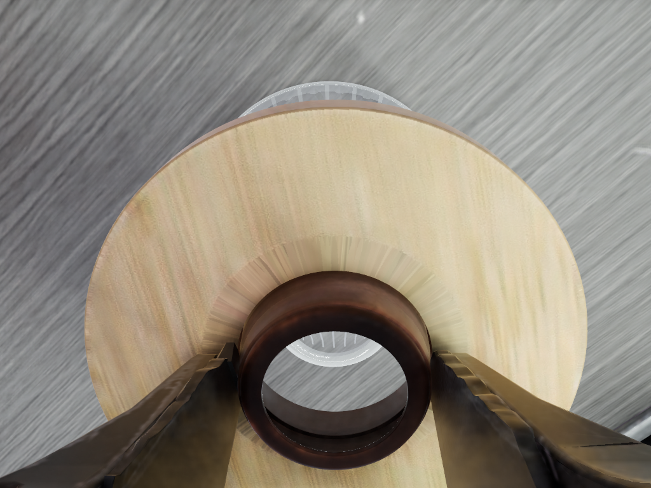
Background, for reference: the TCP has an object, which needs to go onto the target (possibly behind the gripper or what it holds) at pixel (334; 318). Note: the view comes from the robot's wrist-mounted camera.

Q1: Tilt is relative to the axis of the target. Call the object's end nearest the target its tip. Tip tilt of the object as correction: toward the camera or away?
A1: As correction, the tip should be tilted 5° toward the camera.
